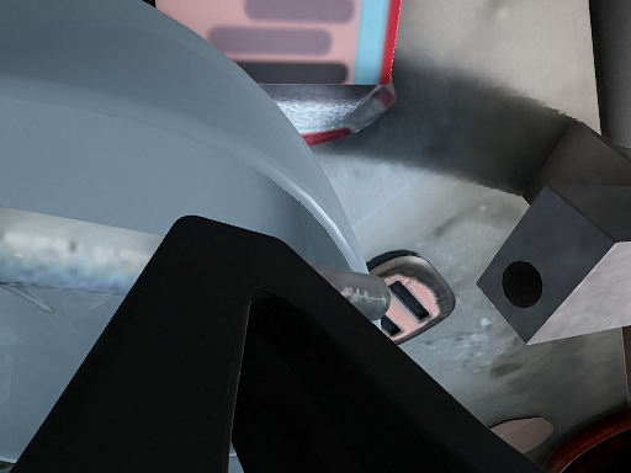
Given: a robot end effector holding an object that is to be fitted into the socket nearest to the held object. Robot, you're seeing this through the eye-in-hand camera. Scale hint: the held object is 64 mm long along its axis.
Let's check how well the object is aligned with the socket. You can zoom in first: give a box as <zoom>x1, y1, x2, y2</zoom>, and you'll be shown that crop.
<zoom>250, 160, 550, 460</zoom>
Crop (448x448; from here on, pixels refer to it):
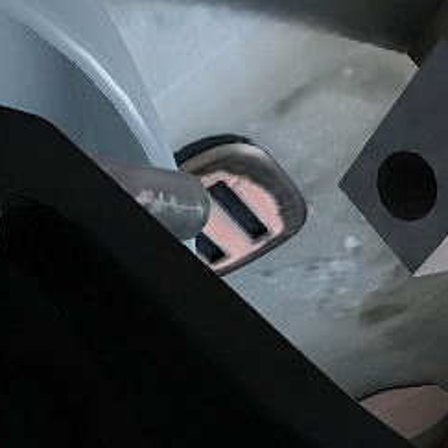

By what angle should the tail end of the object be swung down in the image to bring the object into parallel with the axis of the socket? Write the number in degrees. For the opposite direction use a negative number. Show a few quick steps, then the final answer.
Leading end at (192, 208)
10 mm back along its center line: (123, 198)
If it were straight, that would be at (112, 216)
The difference has a component of 16.7 px up in the image
At about 9.92 px/mm, that's 16.7 / 9.92 = 1.7 mm
Its tail end leans asin(1.7 / 10) = 10° that way, so its leading end points down in the image
Answer: 10

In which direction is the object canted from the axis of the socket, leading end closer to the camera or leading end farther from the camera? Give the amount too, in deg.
farther, 11 degrees

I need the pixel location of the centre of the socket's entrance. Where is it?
(405, 185)

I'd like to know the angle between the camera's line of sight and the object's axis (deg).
45 degrees

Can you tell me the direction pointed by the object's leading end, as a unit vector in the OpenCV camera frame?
[0.78, 0.18, 0.59]

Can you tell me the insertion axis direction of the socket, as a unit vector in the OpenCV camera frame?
[0.88, -0.02, 0.47]

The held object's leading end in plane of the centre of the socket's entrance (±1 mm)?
no

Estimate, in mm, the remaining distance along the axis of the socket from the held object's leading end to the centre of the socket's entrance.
34.4 mm

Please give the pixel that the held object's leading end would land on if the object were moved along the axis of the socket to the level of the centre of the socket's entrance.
(405, 186)

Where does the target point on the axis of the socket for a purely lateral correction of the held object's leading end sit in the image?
(193, 207)
